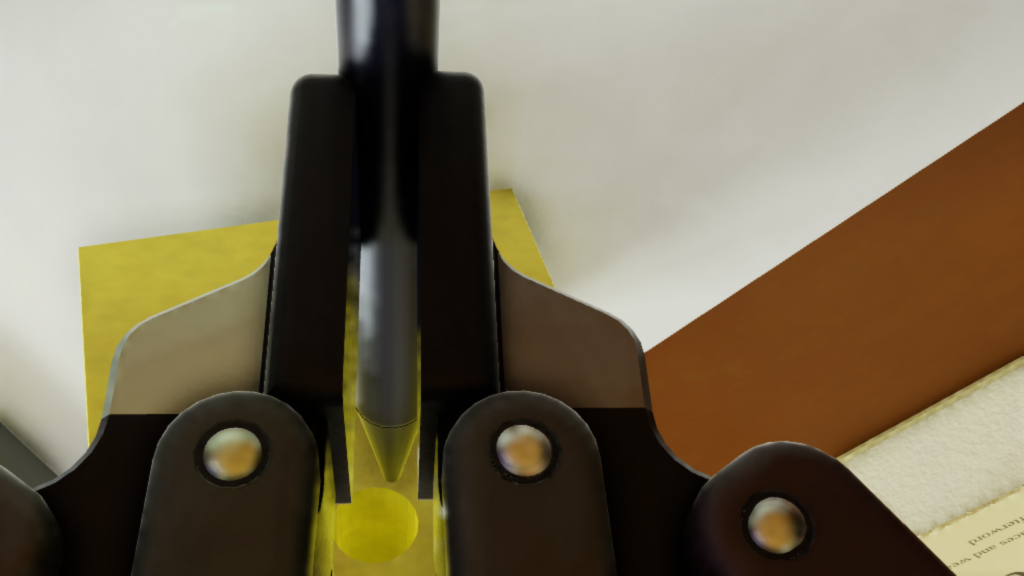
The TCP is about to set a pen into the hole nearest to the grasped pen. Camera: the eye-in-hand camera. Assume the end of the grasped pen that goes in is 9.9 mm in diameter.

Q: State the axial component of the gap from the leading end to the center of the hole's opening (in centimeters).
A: 0.3
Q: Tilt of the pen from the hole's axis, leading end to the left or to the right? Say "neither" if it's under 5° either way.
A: neither
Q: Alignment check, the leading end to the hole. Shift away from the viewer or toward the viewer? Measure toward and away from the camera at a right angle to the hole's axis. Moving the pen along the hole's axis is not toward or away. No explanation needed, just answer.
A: Toward
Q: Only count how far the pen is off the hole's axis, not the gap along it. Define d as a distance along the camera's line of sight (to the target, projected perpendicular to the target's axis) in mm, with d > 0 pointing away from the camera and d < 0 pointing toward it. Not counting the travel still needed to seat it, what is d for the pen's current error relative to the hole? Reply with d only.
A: 6
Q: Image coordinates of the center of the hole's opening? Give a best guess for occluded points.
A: [375, 524]
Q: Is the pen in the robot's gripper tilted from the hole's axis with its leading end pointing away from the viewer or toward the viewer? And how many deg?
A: 1° away
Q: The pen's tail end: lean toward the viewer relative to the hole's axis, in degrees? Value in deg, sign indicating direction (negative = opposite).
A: 1
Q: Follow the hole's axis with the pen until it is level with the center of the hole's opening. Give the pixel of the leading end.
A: [391, 487]
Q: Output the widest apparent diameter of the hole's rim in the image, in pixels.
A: 87
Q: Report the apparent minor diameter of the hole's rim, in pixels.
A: 75
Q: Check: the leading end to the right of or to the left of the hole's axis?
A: Right
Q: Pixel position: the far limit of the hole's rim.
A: [375, 487]
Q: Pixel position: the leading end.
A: [392, 475]
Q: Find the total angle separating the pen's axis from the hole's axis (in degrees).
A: 1
